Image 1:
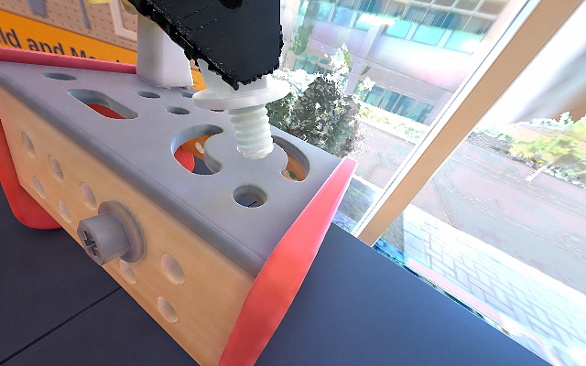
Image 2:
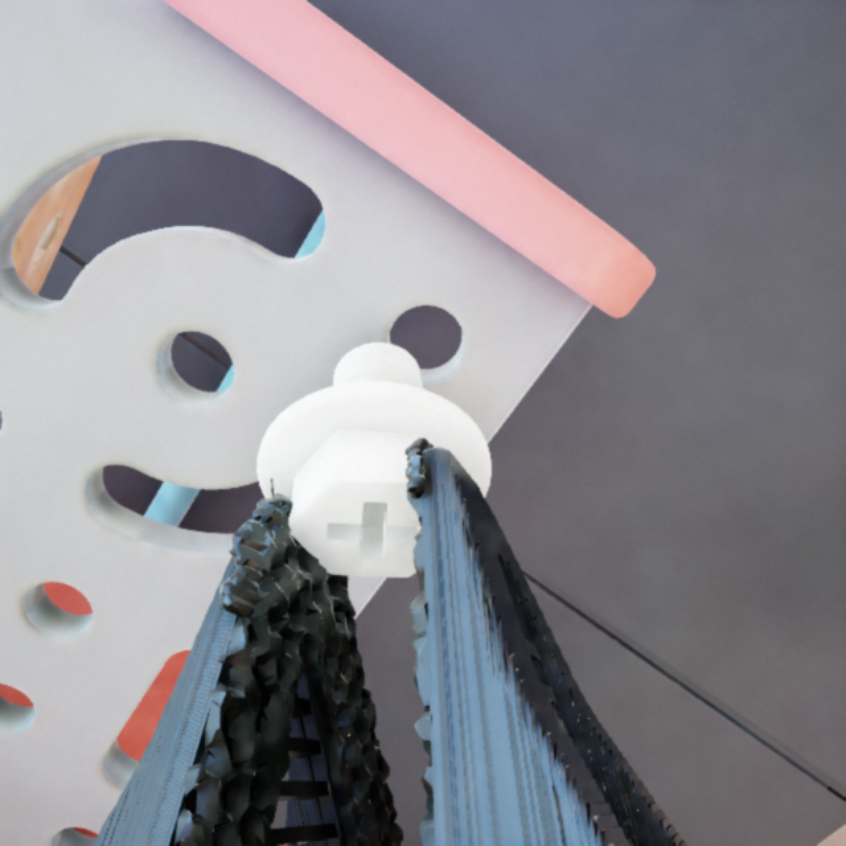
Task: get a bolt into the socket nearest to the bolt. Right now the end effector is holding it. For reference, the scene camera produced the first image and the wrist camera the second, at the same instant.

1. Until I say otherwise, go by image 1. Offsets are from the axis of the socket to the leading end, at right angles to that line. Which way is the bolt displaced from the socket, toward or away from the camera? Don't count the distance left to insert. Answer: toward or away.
away

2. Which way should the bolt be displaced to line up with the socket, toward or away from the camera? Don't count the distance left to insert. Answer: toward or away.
toward

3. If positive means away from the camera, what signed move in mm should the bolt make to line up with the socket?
-8 mm

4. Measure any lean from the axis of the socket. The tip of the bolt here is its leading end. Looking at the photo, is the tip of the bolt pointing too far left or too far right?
It's pointing too far right.

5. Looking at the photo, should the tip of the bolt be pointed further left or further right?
It should be pointed further left.

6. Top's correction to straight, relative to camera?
3° away from the camera.

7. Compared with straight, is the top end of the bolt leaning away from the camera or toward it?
Toward
